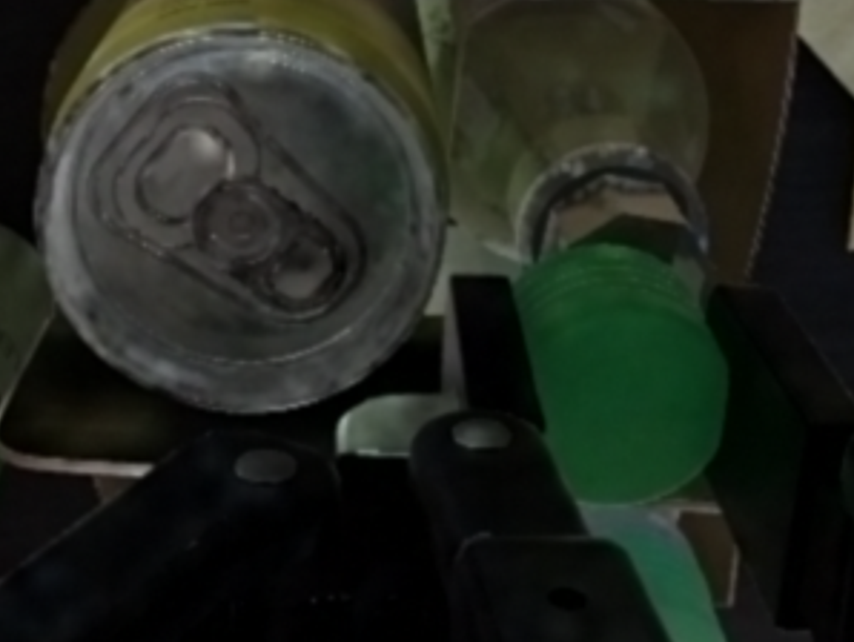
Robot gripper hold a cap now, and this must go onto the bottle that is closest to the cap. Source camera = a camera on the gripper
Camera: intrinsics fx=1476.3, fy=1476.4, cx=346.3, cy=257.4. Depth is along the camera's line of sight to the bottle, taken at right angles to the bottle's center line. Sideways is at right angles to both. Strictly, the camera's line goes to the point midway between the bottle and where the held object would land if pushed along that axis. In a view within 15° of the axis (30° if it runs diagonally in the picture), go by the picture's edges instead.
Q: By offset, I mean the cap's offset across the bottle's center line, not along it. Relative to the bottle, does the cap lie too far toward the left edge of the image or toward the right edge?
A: It lies too far toward the left edge.
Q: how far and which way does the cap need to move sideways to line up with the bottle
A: 7.0 mm right
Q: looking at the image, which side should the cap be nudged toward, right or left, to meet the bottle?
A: right
